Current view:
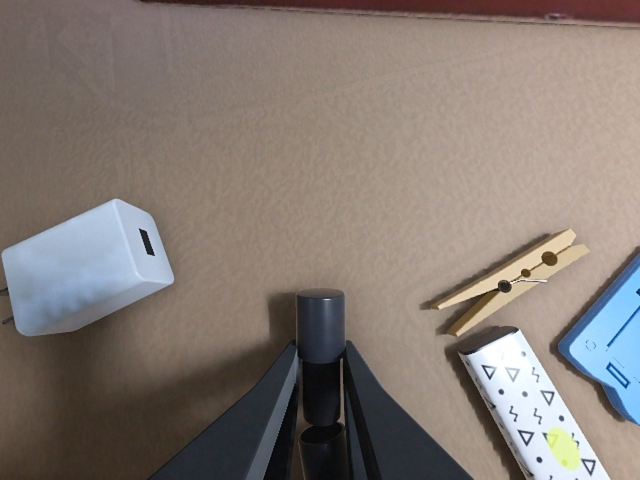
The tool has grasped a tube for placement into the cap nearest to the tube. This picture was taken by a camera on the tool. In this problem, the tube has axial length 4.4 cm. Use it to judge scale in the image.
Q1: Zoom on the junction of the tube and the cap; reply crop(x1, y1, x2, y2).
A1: crop(190, 250, 410, 470)
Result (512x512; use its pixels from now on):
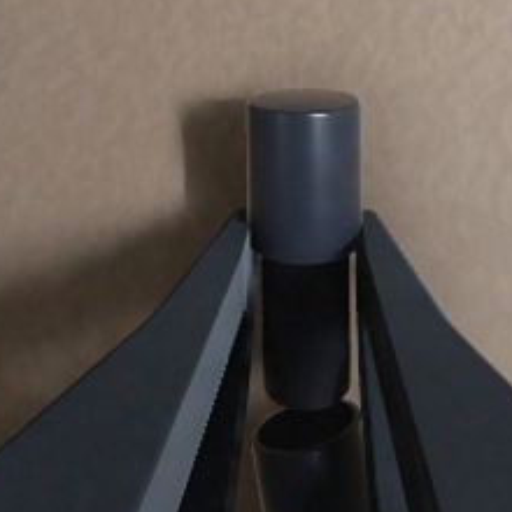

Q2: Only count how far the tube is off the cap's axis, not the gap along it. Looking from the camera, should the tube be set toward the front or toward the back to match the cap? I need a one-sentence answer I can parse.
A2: It should be set toward the back.

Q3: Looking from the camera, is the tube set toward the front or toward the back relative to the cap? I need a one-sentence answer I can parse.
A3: It is set toward the front.

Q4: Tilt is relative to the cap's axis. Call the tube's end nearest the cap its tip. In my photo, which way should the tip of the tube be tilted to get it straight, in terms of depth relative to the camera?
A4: Toward the camera

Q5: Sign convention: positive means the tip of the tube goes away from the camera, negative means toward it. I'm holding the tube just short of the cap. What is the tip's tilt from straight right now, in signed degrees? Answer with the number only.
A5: 15.2

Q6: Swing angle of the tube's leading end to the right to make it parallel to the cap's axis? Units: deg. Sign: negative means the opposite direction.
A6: 9.5

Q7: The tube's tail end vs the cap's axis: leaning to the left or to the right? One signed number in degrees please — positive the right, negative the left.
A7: 9.5
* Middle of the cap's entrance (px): x=306, y=423
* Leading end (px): x=306, y=379
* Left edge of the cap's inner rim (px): x=257, y=436
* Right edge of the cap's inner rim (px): x=354, y=410
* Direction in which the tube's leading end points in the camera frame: [0.01, 1.00, 0.02]
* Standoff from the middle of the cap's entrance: 7 mm
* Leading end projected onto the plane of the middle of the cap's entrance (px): x=315, y=429
